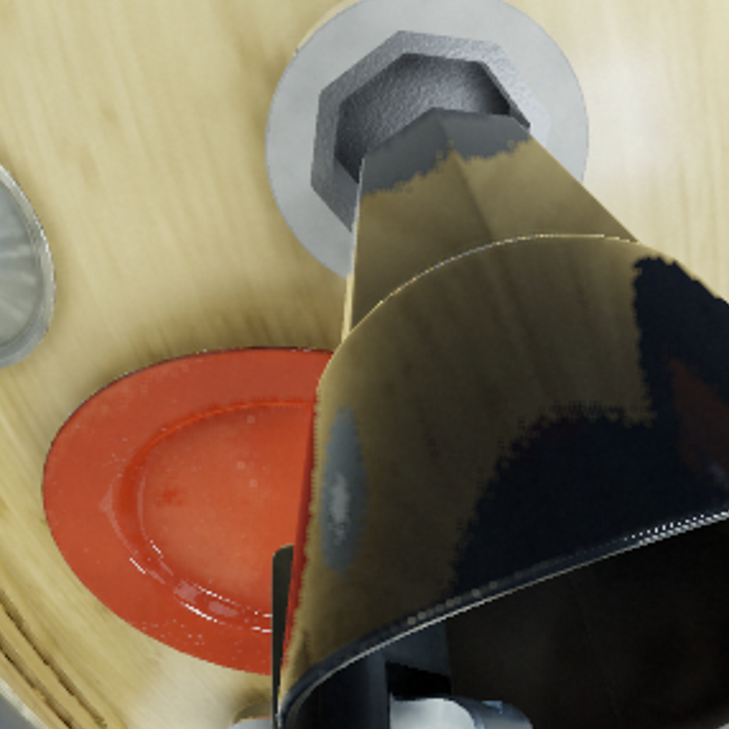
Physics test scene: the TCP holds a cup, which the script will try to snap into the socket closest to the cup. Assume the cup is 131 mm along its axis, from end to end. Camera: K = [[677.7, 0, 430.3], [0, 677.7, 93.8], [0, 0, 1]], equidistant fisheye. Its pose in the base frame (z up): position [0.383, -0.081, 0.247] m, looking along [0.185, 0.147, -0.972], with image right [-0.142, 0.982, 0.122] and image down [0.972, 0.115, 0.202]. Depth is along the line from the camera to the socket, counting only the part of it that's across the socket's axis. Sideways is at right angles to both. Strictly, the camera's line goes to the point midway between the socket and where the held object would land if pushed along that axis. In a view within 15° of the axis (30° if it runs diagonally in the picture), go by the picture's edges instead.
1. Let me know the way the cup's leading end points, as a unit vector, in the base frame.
[-0.10, -0.02, -0.99]

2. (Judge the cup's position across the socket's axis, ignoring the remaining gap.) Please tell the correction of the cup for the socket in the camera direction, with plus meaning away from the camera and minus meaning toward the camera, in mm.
-3 mm

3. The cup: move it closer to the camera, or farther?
Closer

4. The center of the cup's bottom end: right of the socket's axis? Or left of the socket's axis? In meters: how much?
0.000 m

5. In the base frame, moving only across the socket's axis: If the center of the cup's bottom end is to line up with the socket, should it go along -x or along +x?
-x

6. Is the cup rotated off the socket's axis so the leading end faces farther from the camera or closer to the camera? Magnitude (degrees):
5.4° closer

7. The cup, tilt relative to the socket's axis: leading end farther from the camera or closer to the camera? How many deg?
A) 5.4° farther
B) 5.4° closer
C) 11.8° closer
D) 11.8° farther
B

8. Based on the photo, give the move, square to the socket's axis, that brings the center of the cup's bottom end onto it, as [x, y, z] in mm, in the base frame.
[-2.3, -1.6, 0.0]

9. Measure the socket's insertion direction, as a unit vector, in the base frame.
[0.00, 0.00, -1.00]

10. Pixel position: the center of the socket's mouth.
(431, 152)

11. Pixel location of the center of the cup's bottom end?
(454, 202)

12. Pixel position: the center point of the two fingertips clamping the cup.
(357, 557)

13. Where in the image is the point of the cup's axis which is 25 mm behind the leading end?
(471, 250)

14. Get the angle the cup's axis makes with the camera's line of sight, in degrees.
28.1

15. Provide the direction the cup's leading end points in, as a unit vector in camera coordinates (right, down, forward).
[-0.12, -0.30, 0.95]

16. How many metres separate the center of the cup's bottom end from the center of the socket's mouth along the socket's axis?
Hard to tell from this far: probably 0.020 to 0.043 m. A closer look would settle it.

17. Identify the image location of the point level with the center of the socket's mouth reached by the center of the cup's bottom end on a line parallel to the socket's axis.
(435, 159)
